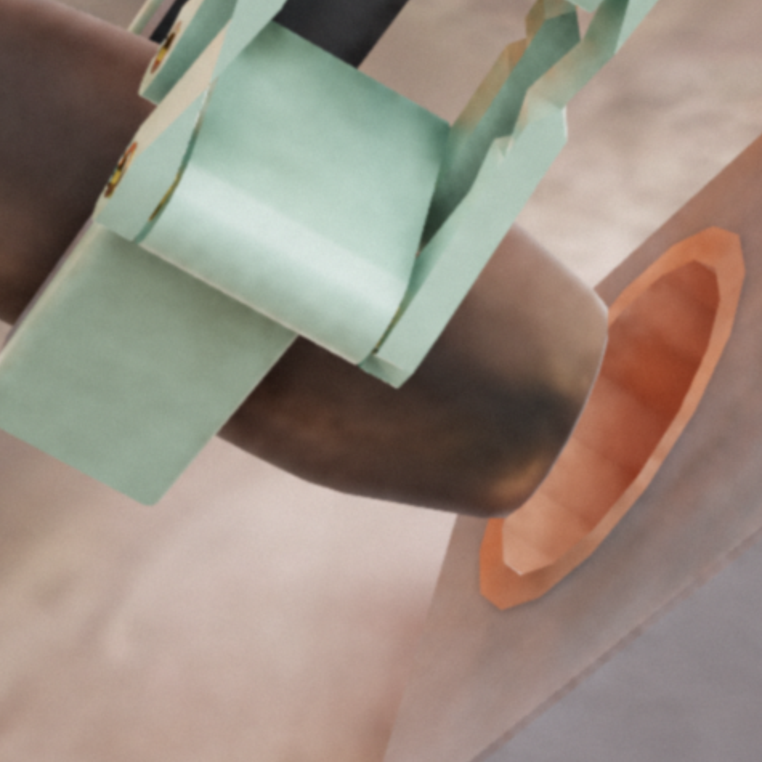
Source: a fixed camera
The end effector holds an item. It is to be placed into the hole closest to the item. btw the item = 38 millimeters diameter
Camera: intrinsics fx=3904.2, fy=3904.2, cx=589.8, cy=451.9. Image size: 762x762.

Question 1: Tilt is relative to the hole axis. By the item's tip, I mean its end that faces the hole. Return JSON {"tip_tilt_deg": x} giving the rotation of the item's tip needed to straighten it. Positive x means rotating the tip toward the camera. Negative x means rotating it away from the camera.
{"tip_tilt_deg": -6}

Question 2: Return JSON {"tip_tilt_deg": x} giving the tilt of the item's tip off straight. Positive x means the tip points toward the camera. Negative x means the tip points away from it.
{"tip_tilt_deg": 6}

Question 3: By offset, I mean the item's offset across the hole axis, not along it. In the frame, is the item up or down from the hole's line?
It's down from the line in the frame.

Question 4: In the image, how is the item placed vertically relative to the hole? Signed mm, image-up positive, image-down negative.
-2.9 mm

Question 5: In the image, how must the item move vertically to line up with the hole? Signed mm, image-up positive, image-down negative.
+2.9 mm

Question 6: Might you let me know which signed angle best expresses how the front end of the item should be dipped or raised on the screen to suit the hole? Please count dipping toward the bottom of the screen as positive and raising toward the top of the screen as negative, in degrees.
+7°

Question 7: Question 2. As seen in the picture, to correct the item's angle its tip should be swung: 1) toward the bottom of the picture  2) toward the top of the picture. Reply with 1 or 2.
1

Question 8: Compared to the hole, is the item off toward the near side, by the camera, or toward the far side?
Toward the near side, 3.5 mm.

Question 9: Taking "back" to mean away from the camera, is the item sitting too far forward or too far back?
too far forward

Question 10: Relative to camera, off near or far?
Near
